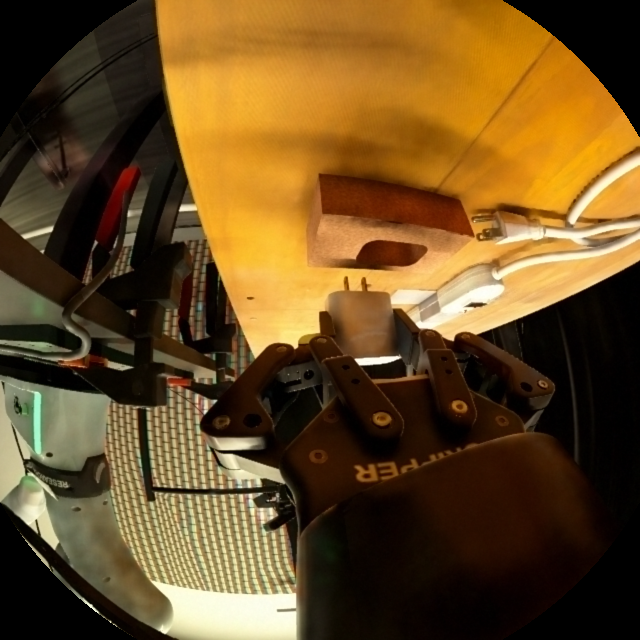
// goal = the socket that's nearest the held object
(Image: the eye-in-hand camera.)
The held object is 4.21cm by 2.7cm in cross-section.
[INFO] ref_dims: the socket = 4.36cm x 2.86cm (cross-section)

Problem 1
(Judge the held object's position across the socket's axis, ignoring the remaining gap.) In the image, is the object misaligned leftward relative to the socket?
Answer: Yes
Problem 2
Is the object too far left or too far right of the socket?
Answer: left
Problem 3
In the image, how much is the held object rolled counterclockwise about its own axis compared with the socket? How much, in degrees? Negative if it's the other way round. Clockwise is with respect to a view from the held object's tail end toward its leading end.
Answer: -1
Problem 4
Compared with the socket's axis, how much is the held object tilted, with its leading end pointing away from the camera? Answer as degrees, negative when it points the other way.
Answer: 1
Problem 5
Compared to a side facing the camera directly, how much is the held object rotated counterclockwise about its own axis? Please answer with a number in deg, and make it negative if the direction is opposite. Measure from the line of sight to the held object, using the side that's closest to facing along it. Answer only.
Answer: -21
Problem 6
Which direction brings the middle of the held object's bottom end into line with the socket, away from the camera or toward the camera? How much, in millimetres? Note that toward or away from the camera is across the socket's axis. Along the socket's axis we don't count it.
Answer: toward, 18.0 mm
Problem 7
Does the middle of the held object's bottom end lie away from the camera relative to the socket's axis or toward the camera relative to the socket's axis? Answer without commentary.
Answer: away
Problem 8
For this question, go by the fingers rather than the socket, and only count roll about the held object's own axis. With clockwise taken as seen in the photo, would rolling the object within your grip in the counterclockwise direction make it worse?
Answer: No
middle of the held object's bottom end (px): x=354, y=277
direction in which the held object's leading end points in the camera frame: [-0.07, -0.95, 0.30]
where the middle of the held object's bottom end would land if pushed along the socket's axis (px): x=353, y=273
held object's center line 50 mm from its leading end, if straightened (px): x=362, y=350
